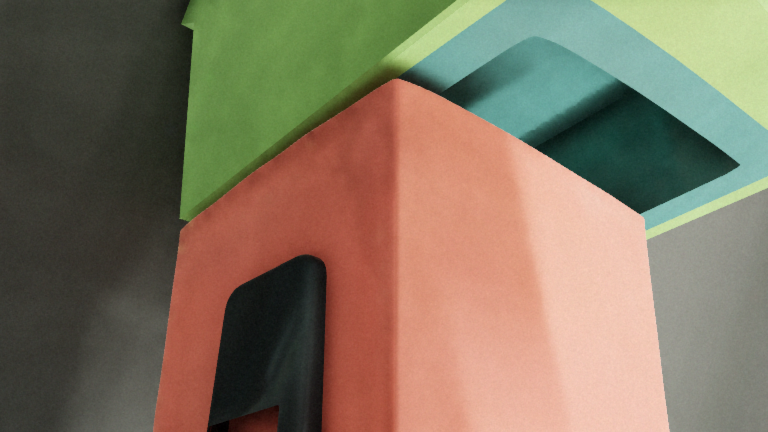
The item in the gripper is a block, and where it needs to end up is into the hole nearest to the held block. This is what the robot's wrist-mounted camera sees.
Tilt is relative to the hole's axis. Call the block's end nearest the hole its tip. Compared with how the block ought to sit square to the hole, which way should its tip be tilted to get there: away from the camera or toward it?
Toward it
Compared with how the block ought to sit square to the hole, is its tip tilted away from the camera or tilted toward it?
Away from the camera
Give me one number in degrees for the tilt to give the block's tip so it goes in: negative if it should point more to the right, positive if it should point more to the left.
+4°
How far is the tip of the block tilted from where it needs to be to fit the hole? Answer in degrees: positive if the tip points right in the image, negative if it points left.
+4°
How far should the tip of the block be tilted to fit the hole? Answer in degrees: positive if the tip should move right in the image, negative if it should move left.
-4°
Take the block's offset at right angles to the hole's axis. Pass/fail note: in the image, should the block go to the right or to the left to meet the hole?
To the right
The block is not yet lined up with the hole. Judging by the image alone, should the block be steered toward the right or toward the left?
Toward the right
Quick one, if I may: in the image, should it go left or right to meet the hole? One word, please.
right
